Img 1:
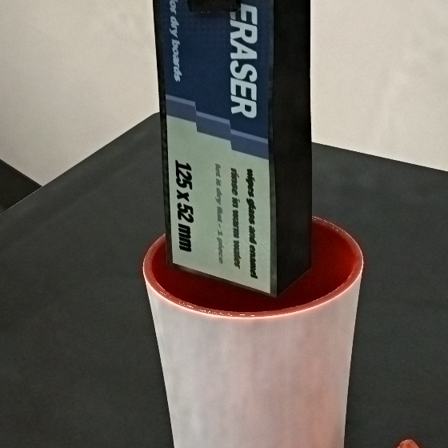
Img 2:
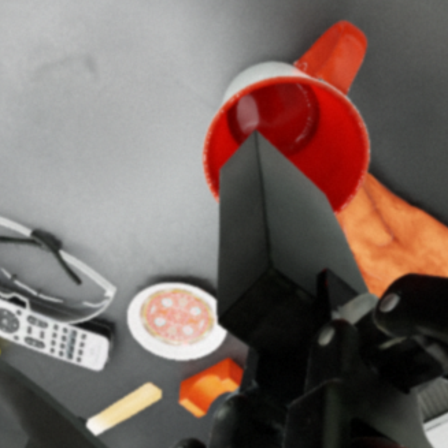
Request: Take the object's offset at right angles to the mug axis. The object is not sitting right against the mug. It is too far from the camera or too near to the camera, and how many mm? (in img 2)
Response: Too far from the camera, by 8.5 mm.
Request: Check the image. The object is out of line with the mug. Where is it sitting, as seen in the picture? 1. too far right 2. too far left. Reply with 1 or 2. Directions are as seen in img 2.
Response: 2
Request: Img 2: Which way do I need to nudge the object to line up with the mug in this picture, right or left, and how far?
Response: Right, 10.3 mm
